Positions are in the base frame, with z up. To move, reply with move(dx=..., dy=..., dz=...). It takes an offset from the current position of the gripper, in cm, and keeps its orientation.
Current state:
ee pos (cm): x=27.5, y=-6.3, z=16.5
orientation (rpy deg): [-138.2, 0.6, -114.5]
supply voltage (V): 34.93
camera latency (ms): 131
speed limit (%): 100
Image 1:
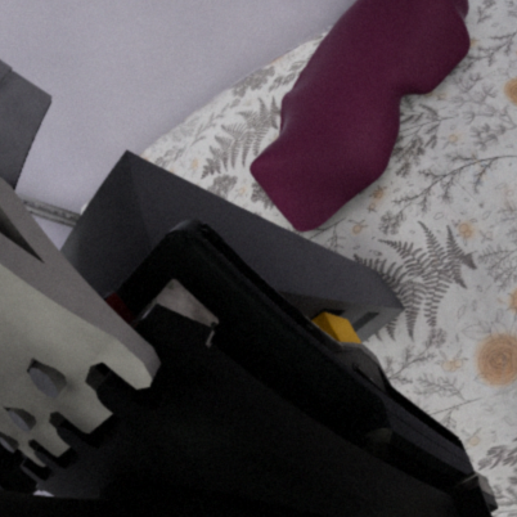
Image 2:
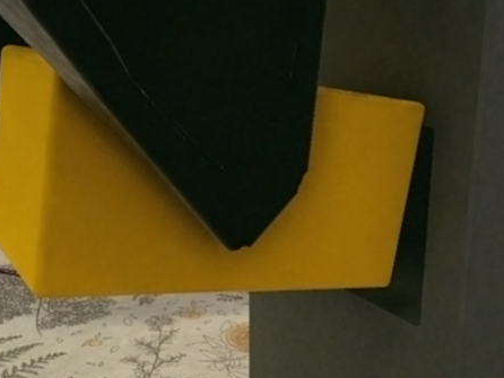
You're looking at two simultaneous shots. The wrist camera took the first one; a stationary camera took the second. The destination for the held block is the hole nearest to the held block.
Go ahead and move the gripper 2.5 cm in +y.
move(dx=0.0, dy=2.5, dz=0.0)
